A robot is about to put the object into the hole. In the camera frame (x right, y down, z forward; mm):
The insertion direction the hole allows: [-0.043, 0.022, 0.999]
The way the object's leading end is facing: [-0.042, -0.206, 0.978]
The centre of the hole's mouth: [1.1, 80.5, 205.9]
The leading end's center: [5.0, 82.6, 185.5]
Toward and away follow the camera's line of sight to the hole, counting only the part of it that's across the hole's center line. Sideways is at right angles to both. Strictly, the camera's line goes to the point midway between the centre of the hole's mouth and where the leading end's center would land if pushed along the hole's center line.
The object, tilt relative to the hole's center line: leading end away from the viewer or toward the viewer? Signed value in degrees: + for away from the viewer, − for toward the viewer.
-13

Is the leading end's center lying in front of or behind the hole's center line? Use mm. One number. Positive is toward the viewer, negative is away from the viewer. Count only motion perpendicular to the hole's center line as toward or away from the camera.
-3.0

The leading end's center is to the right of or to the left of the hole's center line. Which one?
right
